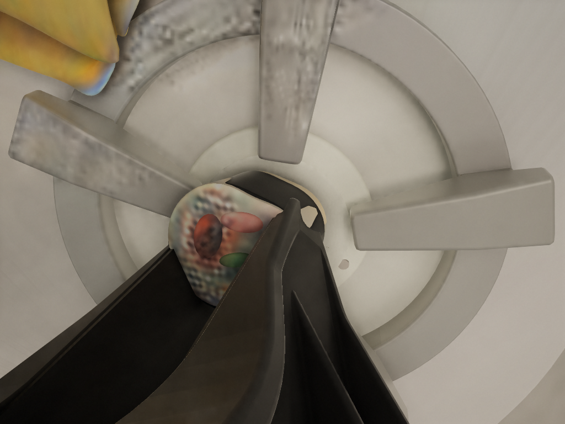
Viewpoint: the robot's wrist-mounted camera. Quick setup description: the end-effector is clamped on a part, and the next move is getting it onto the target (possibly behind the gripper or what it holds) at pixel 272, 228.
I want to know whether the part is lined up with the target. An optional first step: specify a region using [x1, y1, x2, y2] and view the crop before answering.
[120, 60, 380, 320]
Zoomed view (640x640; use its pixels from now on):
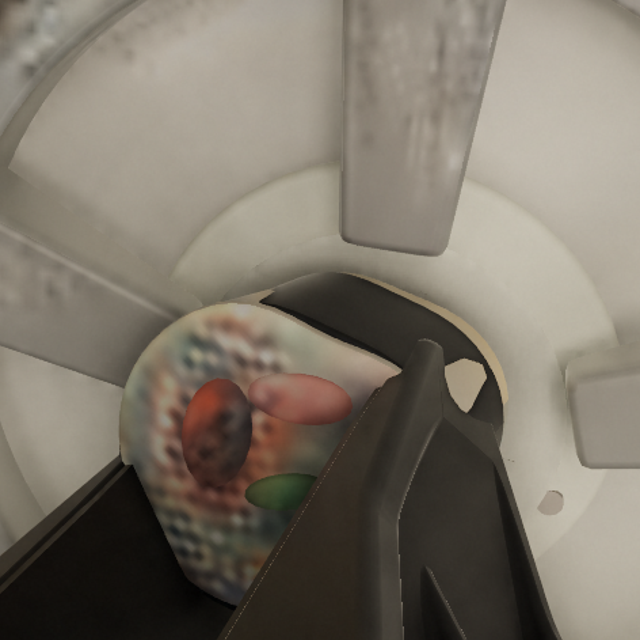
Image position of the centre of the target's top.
[374, 415]
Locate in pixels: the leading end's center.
[371, 414]
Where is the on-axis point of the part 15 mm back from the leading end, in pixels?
[327, 469]
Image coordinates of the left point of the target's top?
[190, 359]
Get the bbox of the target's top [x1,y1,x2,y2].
[189, 233, 566, 578]
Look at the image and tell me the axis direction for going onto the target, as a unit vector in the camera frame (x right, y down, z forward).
[0.11, -0.40, 0.91]
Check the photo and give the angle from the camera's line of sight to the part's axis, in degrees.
28
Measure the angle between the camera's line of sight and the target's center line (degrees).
27
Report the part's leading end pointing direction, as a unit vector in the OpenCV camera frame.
[0.27, -0.34, 0.90]
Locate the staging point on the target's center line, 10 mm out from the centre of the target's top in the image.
[362, 456]
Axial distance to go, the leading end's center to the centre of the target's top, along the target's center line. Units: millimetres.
4.0 mm
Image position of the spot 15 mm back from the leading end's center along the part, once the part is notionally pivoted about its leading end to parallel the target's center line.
[351, 479]
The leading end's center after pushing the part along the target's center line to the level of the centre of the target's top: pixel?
[375, 398]
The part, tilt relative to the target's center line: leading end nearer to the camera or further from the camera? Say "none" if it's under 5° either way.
none
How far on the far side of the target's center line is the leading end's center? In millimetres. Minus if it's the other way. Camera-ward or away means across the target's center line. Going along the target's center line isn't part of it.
-2.1
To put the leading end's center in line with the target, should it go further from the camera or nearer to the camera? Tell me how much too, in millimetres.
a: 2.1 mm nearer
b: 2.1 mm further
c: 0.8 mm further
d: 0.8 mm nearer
b
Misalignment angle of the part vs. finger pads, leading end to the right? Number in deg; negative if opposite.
0
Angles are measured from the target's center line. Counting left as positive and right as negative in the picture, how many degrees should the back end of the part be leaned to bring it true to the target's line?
-10°
